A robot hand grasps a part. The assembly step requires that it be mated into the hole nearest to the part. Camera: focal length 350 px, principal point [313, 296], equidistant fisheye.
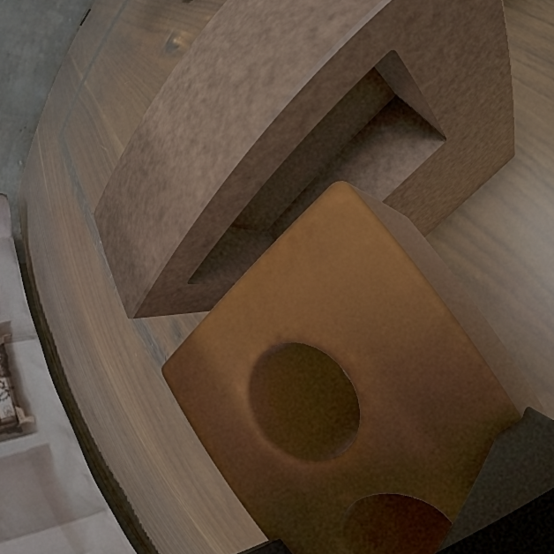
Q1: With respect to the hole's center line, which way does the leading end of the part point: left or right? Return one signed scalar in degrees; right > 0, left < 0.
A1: 0

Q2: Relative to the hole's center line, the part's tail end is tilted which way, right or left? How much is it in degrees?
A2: 0°

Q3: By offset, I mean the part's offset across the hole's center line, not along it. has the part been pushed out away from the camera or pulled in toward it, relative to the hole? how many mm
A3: pushed out away from the camera, 4.0 mm

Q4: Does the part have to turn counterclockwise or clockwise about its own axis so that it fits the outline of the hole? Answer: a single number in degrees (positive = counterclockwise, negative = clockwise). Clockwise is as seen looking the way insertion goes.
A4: 1

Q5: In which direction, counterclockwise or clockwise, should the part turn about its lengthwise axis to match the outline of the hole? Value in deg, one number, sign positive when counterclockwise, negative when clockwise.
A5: 1

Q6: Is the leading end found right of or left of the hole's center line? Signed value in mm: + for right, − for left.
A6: -18.8

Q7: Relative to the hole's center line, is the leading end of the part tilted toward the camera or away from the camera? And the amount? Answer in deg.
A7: 4° toward
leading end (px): [285, 286]
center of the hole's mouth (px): [331, 198]
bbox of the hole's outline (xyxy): [185, 47, 447, 284]
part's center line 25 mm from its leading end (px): [353, 385]
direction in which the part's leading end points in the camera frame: [-0.56, -0.80, 0.23]

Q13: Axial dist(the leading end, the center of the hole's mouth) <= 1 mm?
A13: no
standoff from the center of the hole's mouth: 8.5 mm
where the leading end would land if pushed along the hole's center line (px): [265, 256]
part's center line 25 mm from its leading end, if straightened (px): [351, 386]
